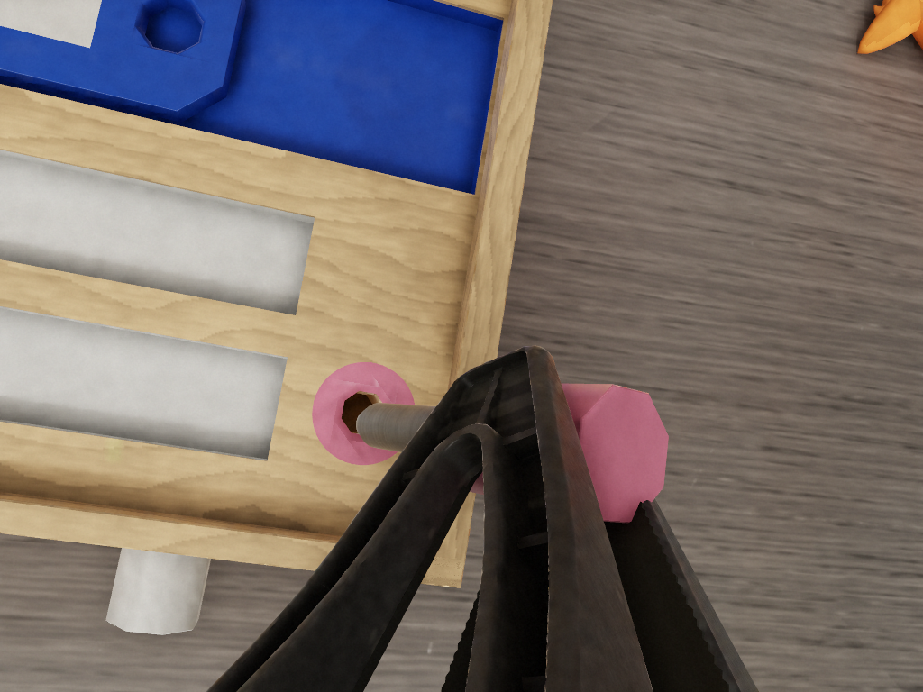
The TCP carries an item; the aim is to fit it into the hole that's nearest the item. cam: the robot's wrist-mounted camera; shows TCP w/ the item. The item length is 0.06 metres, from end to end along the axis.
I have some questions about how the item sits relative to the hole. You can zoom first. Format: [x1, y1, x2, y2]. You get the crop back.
[310, 340, 460, 490]
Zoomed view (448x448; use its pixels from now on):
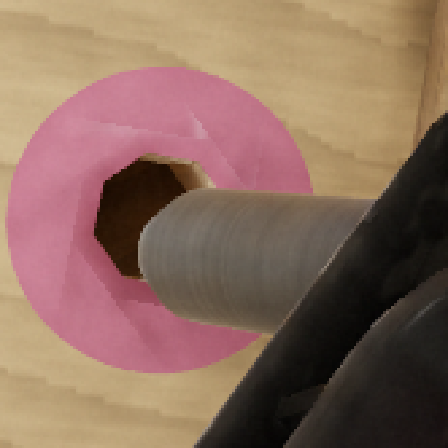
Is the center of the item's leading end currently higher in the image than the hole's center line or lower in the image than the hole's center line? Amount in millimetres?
2 mm lower
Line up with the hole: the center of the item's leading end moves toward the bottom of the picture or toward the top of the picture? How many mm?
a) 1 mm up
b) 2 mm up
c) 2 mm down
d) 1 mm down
b
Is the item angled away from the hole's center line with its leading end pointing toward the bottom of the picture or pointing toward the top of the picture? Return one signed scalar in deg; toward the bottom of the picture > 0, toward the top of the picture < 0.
-3
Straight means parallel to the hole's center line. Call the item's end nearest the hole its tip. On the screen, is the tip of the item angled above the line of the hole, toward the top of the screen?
Yes
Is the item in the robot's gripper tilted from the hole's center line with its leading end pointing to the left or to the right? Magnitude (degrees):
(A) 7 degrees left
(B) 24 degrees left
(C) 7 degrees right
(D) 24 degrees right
B
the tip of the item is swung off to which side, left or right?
left
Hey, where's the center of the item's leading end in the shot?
(173, 251)
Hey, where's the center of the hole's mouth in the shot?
(163, 219)
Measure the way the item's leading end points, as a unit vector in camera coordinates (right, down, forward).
[-0.59, 0.03, 0.81]
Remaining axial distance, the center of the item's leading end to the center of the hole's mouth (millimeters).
Can't tell exactly when looking along the axis: probably 15 to 31 mm. A look from the side would settle it.
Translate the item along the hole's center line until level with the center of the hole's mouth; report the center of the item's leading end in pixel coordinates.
(147, 246)
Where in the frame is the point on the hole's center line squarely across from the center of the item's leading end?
(192, 219)
